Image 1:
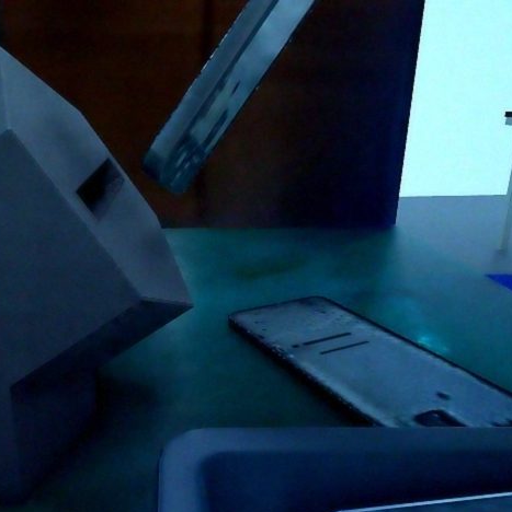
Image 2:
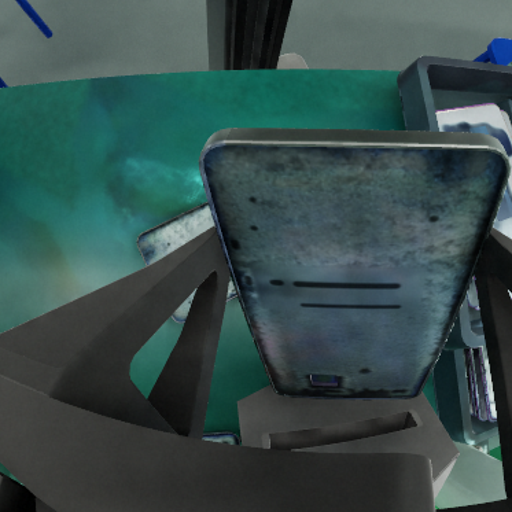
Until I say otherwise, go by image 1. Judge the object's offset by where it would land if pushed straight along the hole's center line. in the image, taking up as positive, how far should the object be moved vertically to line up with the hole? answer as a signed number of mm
+13.4 mm
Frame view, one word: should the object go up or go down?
up
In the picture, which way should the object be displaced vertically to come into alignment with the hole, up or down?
Up
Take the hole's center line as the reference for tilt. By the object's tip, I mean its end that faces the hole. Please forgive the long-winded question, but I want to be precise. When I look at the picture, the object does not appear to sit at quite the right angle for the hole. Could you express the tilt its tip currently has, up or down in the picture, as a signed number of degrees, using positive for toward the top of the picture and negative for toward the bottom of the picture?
-20°
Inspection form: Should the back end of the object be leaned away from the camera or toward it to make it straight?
The back end should be leaned 8° toward the camera.
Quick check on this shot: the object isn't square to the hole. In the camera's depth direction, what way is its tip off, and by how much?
Toward the camera, 8°
